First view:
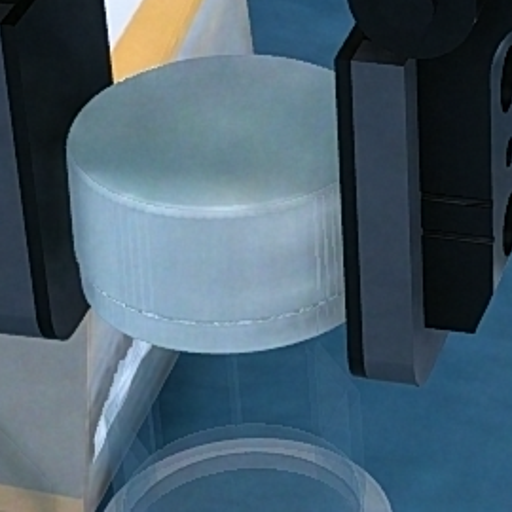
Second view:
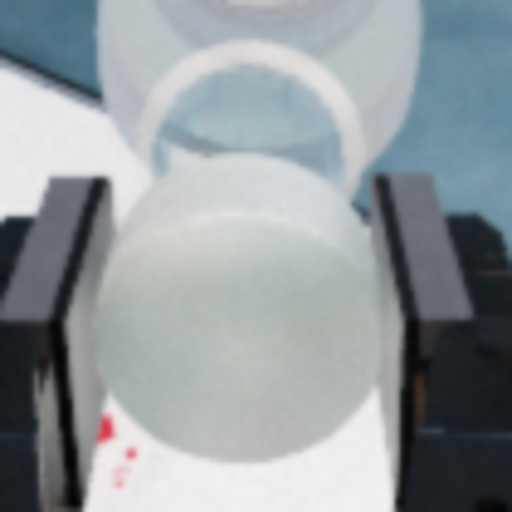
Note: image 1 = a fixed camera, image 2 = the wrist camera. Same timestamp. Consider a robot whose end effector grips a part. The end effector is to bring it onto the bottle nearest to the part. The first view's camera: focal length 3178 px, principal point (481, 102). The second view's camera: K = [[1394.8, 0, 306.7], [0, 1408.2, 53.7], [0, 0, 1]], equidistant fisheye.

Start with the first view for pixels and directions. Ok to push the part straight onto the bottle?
Not yet. Swing the part's tail end 2.8 deg closer to the camera, pivoting on its leading end. Shift the part 1 mm left and 3 mm closer to the camera. Then push it straight on.

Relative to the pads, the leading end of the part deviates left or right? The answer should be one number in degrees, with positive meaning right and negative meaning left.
-0.5
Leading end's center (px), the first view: (234, 269)
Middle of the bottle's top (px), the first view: (232, 401)
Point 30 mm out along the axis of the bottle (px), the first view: (209, 155)
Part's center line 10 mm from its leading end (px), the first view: (228, 184)
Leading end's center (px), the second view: (242, 274)
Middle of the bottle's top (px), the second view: (246, 200)
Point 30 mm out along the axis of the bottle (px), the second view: (239, 306)
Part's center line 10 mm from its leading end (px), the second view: (240, 317)
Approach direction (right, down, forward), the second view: [-0.02, -0.27, 0.96]
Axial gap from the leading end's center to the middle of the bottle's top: 14 mm
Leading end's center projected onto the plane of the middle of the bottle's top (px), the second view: (245, 227)
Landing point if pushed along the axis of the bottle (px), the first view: (244, 380)

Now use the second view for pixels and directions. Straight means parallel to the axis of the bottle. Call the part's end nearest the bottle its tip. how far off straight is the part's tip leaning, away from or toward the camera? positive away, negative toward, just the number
-2.9°
